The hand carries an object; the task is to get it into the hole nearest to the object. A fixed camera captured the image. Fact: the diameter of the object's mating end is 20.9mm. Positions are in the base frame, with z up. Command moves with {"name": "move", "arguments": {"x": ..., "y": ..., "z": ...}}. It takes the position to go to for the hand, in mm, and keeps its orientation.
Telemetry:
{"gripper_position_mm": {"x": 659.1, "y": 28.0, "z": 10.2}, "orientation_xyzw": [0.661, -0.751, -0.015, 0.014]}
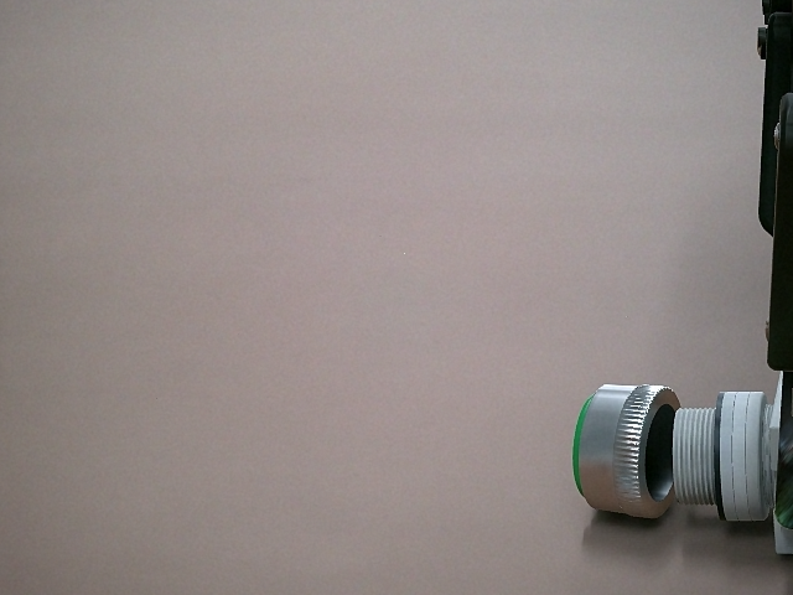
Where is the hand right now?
{"x": 659.1, "y": 28.0, "z": 10.2}
